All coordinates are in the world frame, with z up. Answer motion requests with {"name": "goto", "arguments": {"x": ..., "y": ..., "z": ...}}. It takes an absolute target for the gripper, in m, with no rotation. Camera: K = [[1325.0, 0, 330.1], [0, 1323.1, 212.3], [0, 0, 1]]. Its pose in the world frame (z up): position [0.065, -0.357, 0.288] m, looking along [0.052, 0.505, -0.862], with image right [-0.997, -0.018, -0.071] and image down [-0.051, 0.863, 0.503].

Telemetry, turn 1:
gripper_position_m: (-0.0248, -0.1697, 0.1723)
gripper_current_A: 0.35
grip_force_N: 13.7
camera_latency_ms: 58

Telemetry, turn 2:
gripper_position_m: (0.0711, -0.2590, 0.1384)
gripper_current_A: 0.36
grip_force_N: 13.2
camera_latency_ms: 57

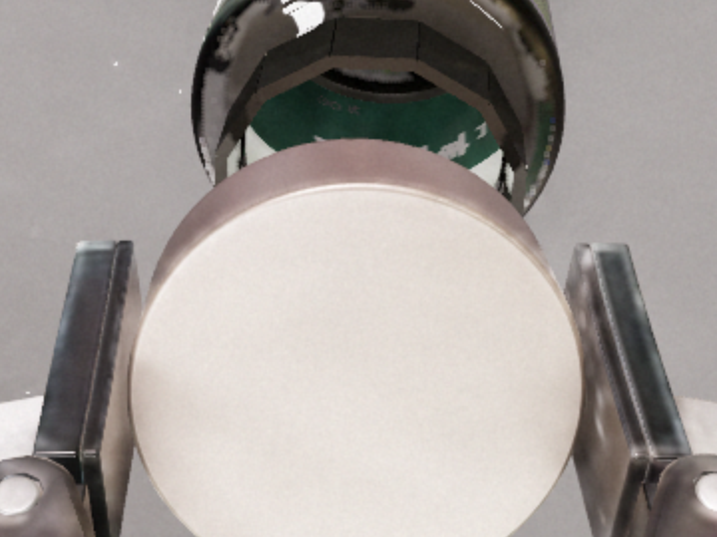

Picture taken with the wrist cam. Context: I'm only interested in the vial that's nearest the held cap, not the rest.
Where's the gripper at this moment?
(0.0711, -0.2590, 0.1384)
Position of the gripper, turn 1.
(-0.0248, -0.1697, 0.1723)
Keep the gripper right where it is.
{"name": "goto", "arguments": {"x": 0.0711, "y": -0.2590, "z": 0.1384}}
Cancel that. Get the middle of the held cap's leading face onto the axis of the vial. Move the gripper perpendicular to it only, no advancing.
{"name": "goto", "arguments": {"x": 0.0705, "y": -0.2610, "z": 0.1384}}
